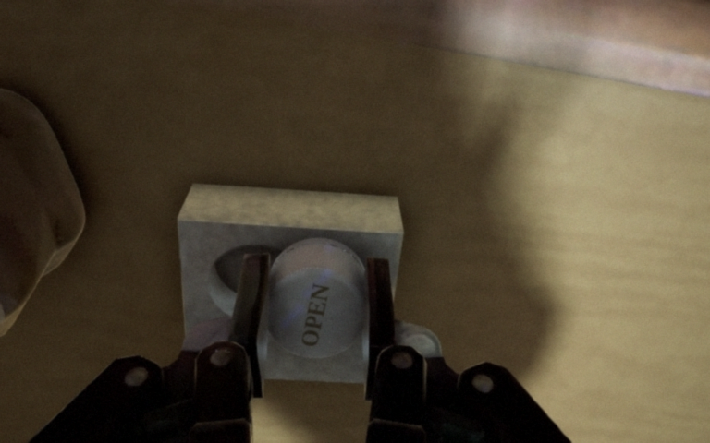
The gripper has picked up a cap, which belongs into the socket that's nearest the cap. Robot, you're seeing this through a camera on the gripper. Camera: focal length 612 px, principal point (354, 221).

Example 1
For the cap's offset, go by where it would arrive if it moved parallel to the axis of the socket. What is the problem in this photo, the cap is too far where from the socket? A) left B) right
B
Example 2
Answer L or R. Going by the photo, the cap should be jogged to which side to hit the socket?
L
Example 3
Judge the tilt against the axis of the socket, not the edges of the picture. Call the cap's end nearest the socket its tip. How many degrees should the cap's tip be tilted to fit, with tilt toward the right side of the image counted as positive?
-2°
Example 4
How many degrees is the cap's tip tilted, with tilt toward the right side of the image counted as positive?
2°
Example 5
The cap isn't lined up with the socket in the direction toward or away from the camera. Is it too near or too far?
Too near
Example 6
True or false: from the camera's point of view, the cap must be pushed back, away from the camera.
True
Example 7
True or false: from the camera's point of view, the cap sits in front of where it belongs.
True
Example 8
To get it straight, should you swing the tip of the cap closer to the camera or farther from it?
closer
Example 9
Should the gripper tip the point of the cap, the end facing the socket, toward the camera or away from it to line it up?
Toward the camera
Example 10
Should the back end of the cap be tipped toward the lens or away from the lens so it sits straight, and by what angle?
Away from the lens, 10°
